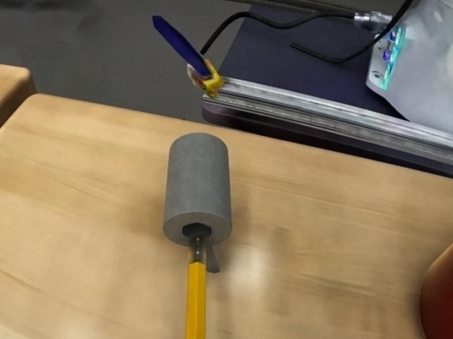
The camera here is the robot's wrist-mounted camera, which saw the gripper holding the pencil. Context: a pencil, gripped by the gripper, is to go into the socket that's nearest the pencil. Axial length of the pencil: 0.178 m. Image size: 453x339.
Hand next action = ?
Tilt the pencil's back end 9 degrees further from the camera, pivoting on its leading end. Shift the pencil 3.3 mm nearer to the camera. Then push it straight in.
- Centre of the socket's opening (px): (197, 231)
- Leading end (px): (197, 239)
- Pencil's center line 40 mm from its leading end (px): (195, 323)
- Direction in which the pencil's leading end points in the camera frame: [0.07, -0.60, 0.80]
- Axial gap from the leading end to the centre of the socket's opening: 2.1 mm
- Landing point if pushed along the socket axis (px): (197, 235)
